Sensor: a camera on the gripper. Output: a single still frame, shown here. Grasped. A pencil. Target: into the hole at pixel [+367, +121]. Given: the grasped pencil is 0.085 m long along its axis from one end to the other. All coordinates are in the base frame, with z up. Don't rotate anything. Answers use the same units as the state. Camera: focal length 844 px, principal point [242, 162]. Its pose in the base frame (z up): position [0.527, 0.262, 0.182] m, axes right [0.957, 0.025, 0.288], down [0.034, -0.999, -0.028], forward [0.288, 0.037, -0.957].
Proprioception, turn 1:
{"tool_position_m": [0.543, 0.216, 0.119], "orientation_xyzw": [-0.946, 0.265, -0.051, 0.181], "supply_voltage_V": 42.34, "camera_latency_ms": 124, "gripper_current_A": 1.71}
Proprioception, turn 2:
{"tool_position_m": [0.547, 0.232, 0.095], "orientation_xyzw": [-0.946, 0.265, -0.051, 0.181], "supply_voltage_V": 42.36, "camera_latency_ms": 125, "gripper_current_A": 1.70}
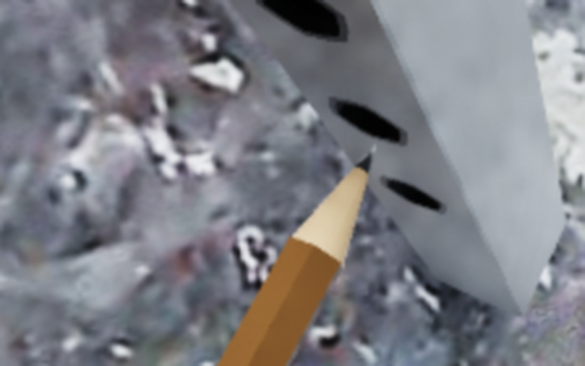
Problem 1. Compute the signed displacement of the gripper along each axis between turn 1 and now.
[0.004, 0.016, -0.024]
